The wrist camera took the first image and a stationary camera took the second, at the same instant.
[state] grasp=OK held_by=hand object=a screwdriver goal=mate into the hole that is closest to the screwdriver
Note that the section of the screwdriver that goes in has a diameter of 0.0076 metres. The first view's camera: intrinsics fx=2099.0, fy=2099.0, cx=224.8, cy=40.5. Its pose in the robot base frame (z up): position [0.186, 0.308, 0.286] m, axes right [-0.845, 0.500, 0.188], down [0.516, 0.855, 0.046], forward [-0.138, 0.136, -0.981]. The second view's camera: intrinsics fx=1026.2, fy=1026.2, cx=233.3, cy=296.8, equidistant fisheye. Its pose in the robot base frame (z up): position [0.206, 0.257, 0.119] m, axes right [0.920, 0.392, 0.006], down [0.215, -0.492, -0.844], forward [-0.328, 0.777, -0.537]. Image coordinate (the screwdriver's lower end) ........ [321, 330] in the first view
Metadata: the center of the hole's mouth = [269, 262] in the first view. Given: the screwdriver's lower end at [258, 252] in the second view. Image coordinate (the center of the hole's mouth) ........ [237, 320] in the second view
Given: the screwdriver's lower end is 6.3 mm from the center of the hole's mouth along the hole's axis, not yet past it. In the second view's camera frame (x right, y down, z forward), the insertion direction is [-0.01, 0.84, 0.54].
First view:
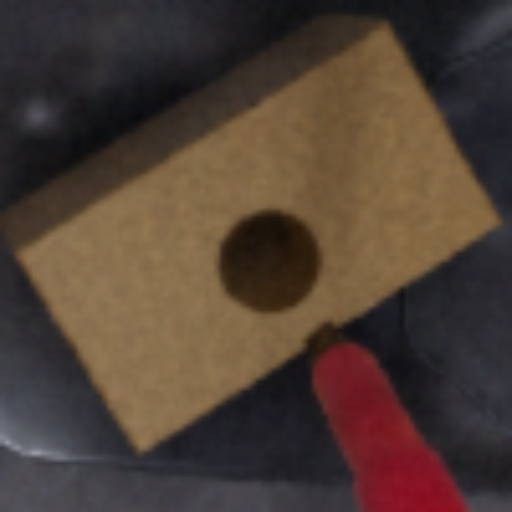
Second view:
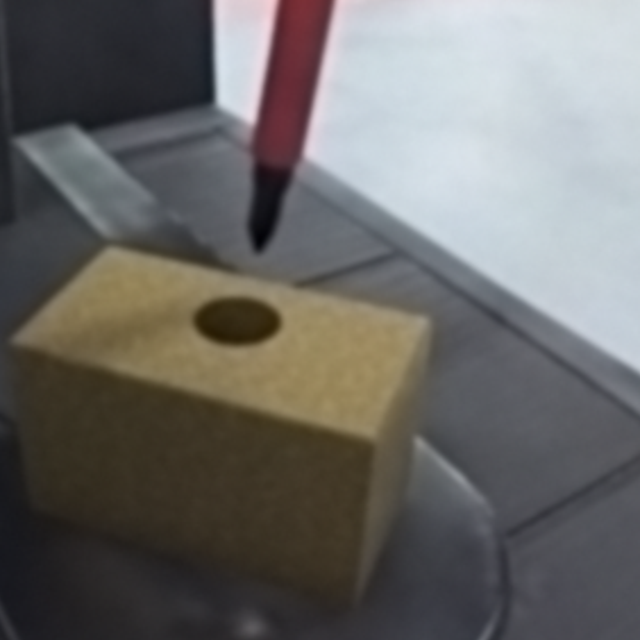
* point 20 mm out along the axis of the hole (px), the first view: [307, 288]
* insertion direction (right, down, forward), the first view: [-0.19, -0.05, 0.98]
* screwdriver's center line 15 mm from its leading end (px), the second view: [277, 158]
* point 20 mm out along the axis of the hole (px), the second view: [238, 193]
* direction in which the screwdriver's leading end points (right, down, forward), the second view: [-0.16, 0.85, 0.51]
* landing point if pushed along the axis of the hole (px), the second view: [257, 289]
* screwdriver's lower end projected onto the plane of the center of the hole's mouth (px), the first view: [309, 320]
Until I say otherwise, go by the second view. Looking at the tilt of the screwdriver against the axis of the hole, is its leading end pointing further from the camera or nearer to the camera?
nearer
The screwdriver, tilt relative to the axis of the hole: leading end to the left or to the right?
left
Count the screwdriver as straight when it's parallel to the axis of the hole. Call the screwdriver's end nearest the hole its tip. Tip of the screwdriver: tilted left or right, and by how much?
Left by 9°
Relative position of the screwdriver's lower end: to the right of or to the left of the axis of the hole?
right
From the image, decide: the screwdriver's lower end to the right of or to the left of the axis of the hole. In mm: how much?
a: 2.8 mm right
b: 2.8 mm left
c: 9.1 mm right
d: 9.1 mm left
a
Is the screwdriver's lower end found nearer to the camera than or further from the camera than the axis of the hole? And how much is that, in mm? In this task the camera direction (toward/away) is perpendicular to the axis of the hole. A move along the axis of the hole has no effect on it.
further, 8.4 mm
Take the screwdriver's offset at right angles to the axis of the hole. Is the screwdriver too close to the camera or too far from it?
Too far
